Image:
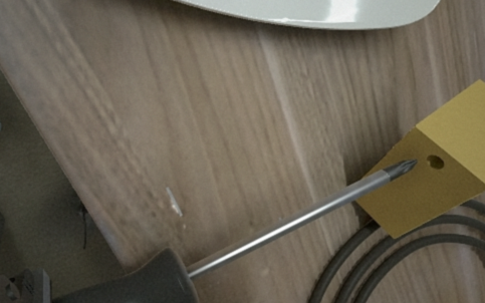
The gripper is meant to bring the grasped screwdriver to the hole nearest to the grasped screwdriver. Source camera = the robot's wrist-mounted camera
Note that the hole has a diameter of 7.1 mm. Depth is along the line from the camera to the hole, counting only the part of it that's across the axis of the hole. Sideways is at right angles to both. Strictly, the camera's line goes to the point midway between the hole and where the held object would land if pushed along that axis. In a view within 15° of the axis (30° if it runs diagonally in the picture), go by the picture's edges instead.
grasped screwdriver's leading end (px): (416, 160)
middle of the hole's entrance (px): (435, 162)
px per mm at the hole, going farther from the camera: 1.9
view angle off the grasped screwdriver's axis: 58°
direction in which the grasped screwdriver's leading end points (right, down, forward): [0.89, -0.45, 0.00]
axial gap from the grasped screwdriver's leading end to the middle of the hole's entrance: 5.1 mm
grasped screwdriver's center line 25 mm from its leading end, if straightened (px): (374, 191)
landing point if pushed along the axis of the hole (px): (424, 154)
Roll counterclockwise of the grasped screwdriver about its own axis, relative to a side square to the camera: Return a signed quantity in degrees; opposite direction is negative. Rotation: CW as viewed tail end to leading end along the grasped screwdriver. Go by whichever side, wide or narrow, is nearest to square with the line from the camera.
-17
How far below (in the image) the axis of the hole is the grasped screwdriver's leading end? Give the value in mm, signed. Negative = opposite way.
-4.9
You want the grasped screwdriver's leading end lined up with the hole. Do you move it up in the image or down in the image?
down
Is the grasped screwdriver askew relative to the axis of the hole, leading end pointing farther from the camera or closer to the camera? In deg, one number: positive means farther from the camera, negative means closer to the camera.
-9
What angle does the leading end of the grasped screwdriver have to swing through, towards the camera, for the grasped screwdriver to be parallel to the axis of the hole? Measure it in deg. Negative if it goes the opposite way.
-9
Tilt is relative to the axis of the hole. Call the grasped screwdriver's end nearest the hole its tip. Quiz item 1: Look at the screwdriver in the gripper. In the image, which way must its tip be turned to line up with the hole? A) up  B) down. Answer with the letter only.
A
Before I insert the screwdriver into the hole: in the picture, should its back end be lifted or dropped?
Dropped
